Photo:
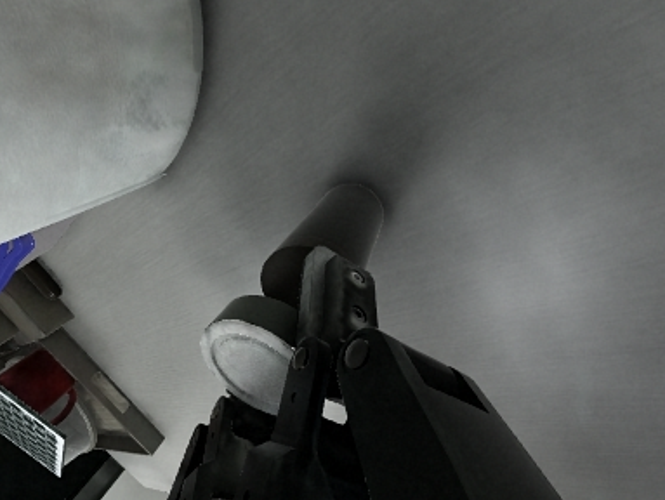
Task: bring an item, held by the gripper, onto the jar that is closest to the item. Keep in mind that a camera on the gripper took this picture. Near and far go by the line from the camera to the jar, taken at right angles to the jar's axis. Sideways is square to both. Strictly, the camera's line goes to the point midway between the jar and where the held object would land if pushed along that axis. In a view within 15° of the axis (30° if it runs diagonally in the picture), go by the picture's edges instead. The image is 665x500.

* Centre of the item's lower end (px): (273,344)
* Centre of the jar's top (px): (304,290)
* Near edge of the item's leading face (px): (295,308)
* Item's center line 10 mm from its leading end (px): (259,366)
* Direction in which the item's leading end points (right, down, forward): [0.45, -0.59, 0.68]
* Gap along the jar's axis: 33.5 mm
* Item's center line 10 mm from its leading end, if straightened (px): (260,366)
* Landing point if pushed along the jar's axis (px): (305,292)
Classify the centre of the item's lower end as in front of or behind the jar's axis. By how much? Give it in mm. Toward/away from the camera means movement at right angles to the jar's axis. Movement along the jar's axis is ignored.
0.5 mm behind
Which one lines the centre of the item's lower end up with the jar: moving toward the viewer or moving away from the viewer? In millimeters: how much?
0.5 mm toward
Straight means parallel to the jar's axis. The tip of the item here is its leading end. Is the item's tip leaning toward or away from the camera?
It's leaning toward the camera.
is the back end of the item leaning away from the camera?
yes
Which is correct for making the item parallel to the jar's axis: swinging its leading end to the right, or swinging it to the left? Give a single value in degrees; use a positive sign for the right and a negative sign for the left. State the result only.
-1
